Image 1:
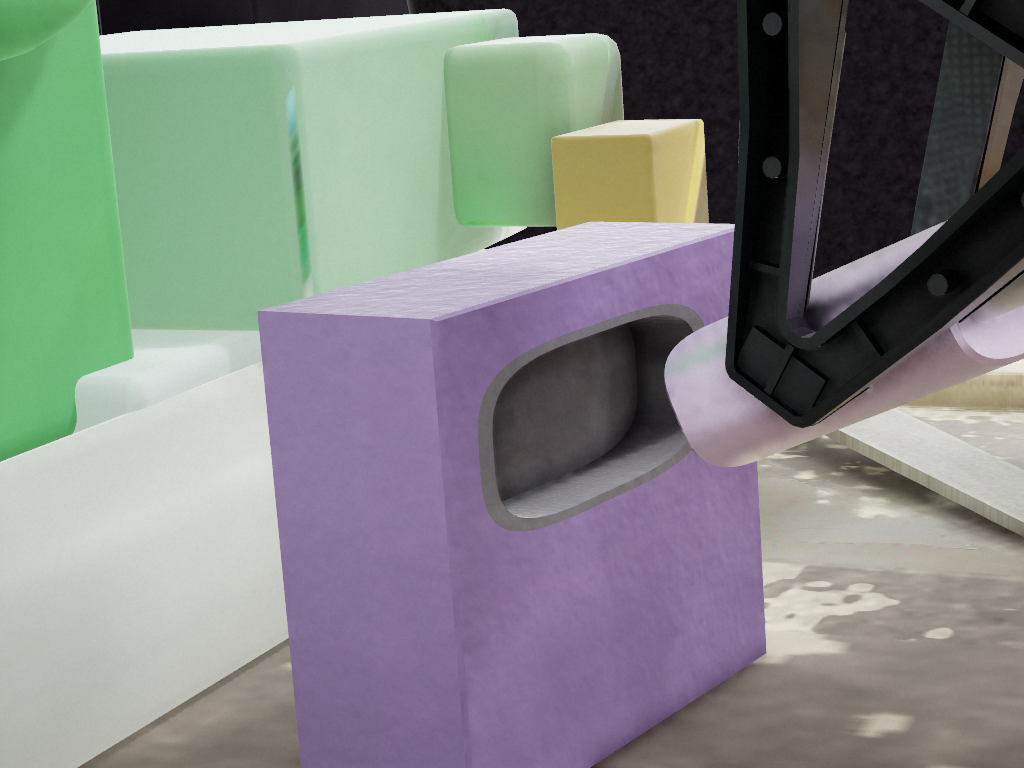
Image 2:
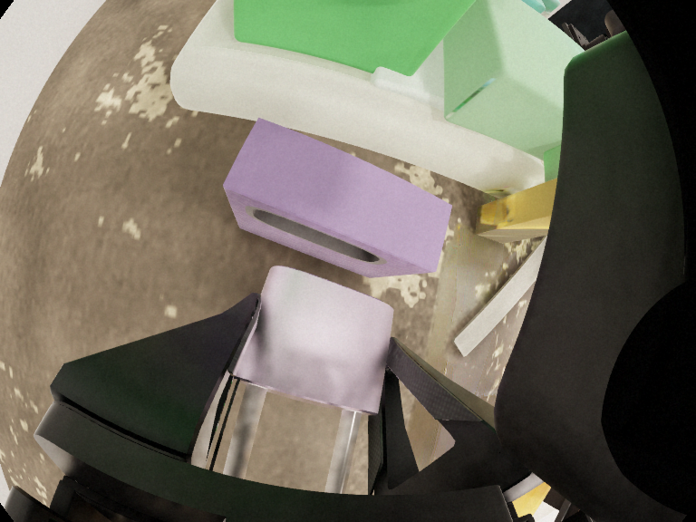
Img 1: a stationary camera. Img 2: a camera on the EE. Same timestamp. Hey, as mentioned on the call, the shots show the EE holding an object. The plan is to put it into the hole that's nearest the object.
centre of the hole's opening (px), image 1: (604, 412)
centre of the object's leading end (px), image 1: (761, 380)
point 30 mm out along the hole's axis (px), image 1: (785, 425)
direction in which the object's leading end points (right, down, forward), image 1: [-0.73, 0.33, 0.61]
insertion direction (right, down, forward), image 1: [-0.82, -0.06, 0.57]
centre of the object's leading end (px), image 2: (332, 291)
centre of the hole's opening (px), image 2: (315, 237)
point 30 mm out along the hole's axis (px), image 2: (291, 305)
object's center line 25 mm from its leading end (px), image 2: (318, 349)
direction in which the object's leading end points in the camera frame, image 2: [0.19, -0.82, 0.53]
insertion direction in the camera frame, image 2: [0.32, -0.93, 0.18]
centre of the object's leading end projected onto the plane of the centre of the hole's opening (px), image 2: (347, 248)
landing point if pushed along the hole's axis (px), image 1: (650, 373)
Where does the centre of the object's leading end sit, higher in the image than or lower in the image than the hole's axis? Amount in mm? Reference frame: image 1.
6.2 mm higher
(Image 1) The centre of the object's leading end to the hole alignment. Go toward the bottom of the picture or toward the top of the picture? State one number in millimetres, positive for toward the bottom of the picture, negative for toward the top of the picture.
6.2
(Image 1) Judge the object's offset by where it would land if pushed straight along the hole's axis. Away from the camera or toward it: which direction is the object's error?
Away from the camera.
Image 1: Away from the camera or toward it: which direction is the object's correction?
Toward the camera.
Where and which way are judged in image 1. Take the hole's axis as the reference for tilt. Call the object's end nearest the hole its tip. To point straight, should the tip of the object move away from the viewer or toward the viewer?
toward
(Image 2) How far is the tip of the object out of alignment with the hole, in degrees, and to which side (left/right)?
3 degrees, left
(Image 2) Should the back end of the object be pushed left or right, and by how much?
Left, 3°
